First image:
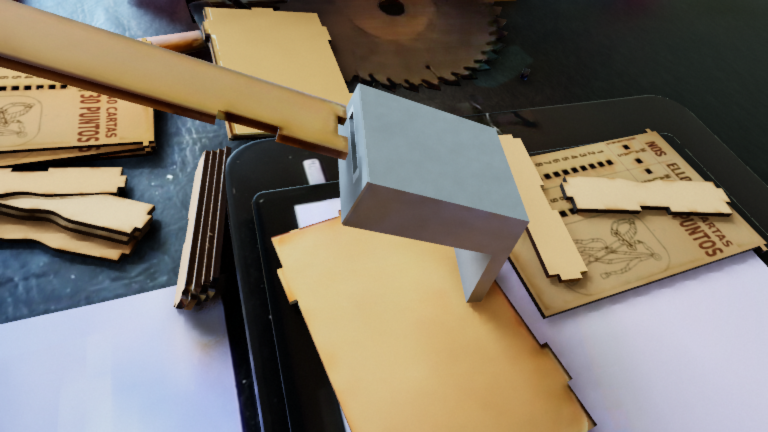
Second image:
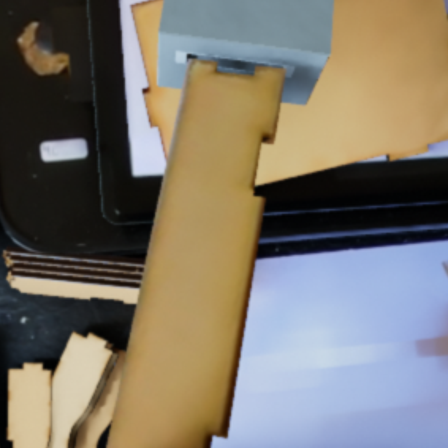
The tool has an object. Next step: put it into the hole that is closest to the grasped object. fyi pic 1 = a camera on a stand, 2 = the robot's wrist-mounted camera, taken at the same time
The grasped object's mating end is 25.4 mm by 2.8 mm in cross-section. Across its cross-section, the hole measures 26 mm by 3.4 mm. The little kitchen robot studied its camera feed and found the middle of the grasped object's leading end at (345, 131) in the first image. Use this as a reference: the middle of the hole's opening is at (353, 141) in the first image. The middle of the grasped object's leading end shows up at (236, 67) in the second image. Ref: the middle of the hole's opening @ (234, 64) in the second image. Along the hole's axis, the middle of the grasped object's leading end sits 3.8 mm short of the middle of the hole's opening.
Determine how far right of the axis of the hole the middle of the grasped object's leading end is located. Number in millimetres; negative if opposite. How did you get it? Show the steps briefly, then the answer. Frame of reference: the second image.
Leading end at (236, 67), hole at (234, 64)
Gap along the axis ≈ 3.8 mm
Pushed straight in, it lands at (237, 55)
Its miss has a component of 2.5 px right
Scale that way ≈ 3.78 px/mm
Offset = 2.5 / 3.78 = 0.7 mm
=> +0.7

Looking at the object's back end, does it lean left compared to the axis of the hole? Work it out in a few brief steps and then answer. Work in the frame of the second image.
Leading end at (236, 67)
50 mm back along its center line: (203, 245)
If it were straight, that would be at (215, 245)
The difference has a component of 12.4 px left
At about 4.23 px/mm, that's 12.4 / 4.23 = 2.9 mm
Its back end leans asin(2.9 / 50) = 3° that way, so its leading end points right
=> Yes

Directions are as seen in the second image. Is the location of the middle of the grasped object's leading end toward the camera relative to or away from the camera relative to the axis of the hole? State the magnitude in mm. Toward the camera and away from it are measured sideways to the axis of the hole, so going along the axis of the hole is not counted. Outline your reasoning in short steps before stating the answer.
The second image: leading end at (236, 67), hole at (234, 64)
The first image: leading end at (345, 131), hole at (353, 141)
Let g be the gap along the axis, d the offset away from the second image's camera, and s the offset to the right in the second image
s ≈ 0.7 mm
In the second image it looks 0.6 mm out along the axis: 0.76 g + 0.66 d = 0.6
In the first image it looks -2.4 mm across the axis (down is positive): 0.82 d + 0.57 s = -2.4
Solving: g = 3.8 mm, d = -3.4 mm
=> 3.4 mm toward

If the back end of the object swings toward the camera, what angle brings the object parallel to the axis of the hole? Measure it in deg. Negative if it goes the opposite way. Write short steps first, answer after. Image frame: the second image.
If it were straight, the object would be seen about 49° from end-on
It's seen about 51° from end-on
Its back end leans 51 - 49 = 2° away from the camera, so its leading end points toward the camera
=> +2

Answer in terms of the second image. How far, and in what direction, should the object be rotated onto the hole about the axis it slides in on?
6 degrees clockwise

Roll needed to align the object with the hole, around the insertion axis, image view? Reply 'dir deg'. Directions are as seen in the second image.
cw 6
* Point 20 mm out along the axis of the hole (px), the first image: (290, 124)
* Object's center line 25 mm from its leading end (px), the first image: (263, 106)
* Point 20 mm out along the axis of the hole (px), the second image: (226, 128)
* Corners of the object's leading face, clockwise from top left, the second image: (188, 58), (286, 68), (284, 75), (188, 65)
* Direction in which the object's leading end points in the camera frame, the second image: [0.19, -0.96, 0.22]
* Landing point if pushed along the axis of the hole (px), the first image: (357, 134)
